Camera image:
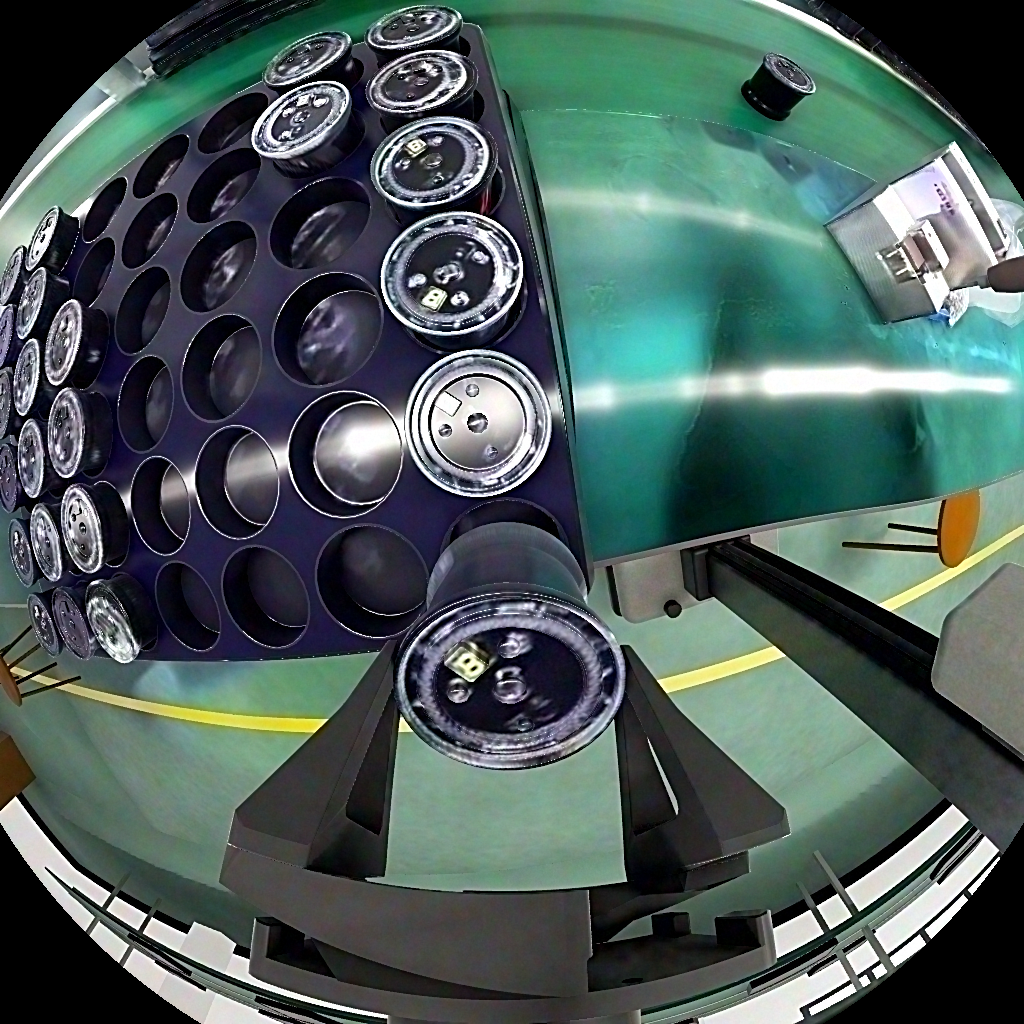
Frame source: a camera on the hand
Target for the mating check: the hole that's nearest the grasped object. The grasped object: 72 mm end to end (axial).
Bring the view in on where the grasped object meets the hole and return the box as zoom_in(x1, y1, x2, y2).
zoom_in(330, 420, 700, 790)
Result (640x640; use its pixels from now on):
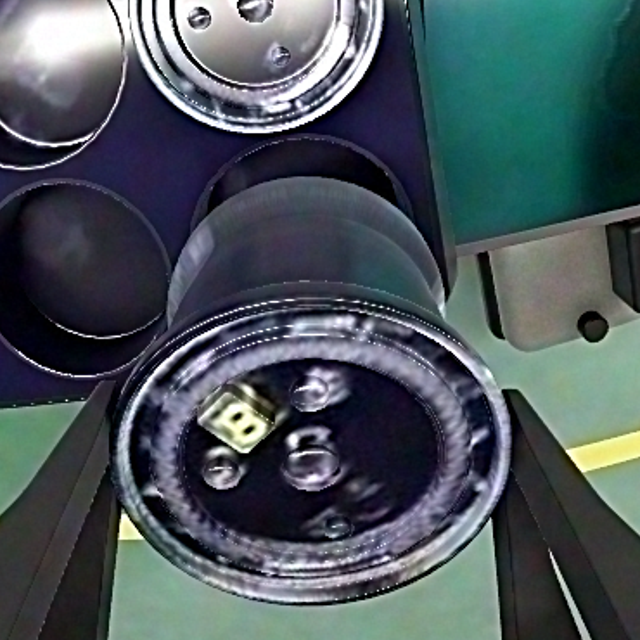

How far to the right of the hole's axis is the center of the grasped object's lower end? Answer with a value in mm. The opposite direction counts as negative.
0

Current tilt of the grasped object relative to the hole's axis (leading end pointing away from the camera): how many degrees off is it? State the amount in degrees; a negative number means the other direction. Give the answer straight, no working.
-3.8

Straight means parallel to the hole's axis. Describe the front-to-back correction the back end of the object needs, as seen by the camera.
Leaning toward the camera

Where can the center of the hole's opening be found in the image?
[302, 244]

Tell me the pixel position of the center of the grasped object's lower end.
[306, 303]

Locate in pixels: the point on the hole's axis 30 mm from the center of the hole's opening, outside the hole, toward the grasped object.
[303, 274]

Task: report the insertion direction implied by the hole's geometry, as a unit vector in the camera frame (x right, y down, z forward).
[-0.02, -0.18, 0.98]

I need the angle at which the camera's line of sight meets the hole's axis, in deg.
17.1

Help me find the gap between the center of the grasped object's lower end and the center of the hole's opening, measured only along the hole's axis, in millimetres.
55

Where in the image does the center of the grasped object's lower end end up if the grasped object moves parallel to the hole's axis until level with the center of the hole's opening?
[303, 243]

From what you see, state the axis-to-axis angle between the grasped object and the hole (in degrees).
3.8
